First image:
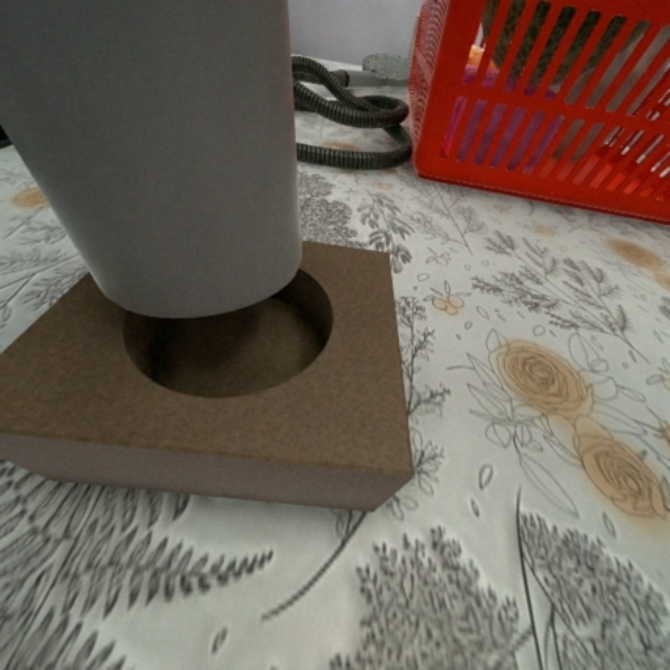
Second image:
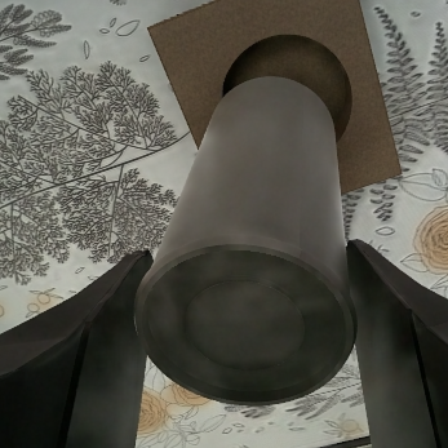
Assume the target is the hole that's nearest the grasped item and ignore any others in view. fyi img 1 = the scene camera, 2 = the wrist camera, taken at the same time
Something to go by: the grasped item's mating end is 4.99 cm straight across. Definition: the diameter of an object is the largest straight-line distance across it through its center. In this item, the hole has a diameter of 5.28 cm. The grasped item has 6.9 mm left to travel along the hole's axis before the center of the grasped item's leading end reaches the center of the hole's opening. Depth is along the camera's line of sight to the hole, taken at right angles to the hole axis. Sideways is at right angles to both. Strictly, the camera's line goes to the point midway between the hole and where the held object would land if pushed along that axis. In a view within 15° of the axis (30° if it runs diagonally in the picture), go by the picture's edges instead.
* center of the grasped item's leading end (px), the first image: [210, 264]
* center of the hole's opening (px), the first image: [236, 310]
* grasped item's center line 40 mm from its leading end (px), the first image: [152, 62]
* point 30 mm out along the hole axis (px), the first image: [215, 198]
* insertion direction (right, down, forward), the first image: [-0.12, 0.65, 0.75]
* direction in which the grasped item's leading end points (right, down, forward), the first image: [-0.02, 0.75, 0.66]
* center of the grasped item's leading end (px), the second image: [271, 138]
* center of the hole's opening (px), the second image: [286, 105]
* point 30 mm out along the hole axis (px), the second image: [290, 123]
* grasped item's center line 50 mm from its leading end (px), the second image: [262, 199]
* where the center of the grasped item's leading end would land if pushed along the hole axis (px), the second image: [271, 133]
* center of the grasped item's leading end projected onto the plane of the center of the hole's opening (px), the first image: [215, 284]
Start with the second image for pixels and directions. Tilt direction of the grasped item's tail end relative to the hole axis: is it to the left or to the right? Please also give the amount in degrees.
left, 5 degrees
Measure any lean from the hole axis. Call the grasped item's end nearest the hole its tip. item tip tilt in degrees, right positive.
5
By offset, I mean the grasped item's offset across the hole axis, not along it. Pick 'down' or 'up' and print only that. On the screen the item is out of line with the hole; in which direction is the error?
down
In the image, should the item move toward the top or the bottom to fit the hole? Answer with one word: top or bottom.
top
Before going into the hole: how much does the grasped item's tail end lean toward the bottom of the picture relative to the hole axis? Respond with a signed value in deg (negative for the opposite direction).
+8
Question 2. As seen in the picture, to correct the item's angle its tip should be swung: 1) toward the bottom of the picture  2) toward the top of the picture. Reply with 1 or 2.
1
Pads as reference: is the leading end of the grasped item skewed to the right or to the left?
right
